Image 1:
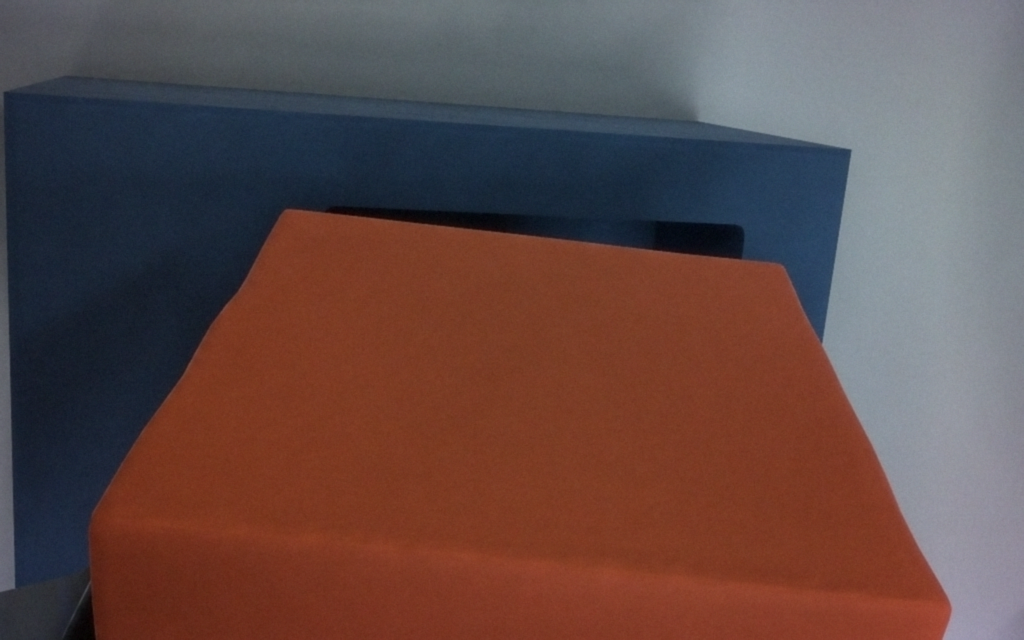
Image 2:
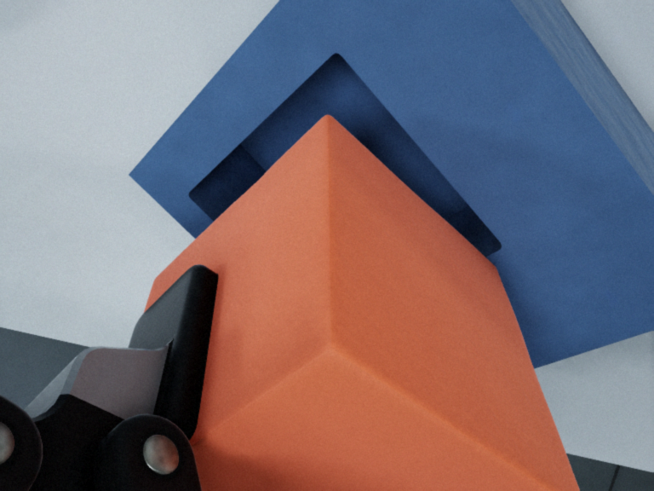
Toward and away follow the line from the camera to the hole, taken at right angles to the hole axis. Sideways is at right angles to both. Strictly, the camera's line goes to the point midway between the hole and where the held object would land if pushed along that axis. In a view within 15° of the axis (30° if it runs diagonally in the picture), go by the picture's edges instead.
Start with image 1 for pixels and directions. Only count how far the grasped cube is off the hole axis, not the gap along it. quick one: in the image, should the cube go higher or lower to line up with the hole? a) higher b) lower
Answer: b
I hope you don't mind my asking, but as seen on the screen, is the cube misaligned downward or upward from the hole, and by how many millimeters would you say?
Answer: Upward, 3.0 mm
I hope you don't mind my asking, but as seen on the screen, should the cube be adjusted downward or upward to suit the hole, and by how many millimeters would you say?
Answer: Downward, 3.0 mm
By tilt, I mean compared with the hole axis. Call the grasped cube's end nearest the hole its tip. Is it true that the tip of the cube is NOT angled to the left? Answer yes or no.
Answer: yes
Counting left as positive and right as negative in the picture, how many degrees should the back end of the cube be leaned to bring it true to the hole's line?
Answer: -16°
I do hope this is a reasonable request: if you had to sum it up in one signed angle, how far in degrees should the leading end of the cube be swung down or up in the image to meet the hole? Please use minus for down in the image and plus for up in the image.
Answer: -12°
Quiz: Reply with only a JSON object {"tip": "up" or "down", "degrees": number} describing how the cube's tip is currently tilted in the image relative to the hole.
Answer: {"tip": "up", "degrees": 12}
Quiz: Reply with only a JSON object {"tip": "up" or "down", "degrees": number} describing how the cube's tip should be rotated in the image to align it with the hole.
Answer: {"tip": "down", "degrees": 12}
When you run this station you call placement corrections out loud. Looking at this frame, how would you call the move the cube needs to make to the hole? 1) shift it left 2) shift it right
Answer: 2
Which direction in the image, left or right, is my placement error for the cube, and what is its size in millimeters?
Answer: Left, 6.3 mm
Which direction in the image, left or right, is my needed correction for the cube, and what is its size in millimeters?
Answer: Right, 6.3 mm
